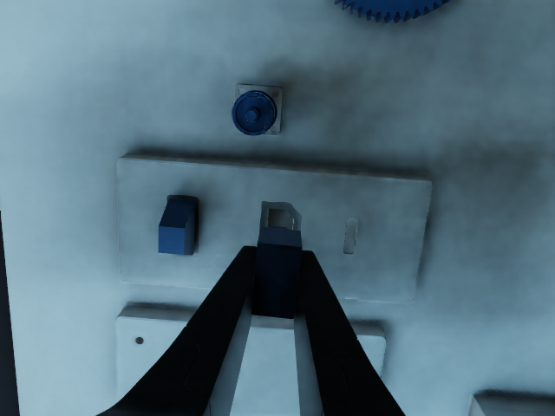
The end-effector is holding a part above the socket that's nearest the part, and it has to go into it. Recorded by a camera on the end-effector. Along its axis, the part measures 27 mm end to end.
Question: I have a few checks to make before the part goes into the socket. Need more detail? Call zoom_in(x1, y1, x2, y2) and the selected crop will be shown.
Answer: zoom_in(210, 160, 350, 300)
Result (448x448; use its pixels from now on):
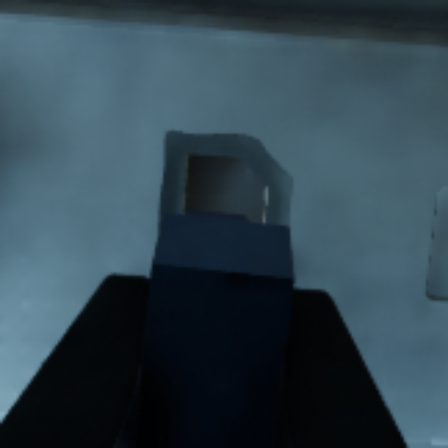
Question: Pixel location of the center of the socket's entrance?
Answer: (222, 231)
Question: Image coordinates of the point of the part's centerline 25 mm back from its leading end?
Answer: (210, 381)
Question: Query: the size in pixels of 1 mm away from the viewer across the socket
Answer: 8.0
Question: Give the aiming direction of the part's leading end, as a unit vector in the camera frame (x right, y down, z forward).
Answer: [0.03, -0.22, 0.98]
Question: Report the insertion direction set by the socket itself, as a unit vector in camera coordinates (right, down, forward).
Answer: [0.02, -0.26, 0.96]
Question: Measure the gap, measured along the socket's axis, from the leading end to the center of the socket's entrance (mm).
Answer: 24.5 mm
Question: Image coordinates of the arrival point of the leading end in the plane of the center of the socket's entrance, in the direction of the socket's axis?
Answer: (222, 216)
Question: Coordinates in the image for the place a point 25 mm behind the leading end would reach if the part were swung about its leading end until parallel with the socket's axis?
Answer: (211, 394)
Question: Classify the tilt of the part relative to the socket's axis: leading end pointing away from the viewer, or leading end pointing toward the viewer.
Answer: away
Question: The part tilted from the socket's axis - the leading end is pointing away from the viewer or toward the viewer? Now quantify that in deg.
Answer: away, 3°
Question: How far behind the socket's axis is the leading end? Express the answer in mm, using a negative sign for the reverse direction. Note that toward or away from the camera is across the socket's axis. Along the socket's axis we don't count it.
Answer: -1.8
